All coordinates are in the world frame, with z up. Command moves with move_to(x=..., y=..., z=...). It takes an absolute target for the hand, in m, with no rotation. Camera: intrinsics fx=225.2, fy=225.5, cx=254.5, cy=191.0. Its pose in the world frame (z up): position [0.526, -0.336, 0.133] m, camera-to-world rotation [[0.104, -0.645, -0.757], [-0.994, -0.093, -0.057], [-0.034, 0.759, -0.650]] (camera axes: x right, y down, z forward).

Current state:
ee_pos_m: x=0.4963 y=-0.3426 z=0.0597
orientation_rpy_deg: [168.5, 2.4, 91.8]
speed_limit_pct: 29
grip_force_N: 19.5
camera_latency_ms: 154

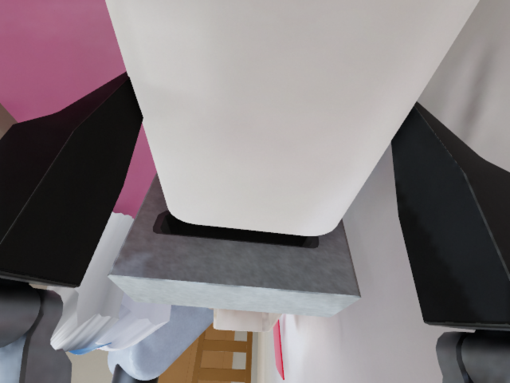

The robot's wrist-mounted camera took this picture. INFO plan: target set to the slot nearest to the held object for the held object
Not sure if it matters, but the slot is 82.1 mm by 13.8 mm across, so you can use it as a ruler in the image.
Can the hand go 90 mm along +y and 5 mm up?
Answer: move_to(x=0.4963, y=-0.2526, z=0.0647)
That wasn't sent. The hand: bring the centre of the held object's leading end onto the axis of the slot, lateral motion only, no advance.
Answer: move_to(x=0.4963, y=-0.3356, z=0.0600)
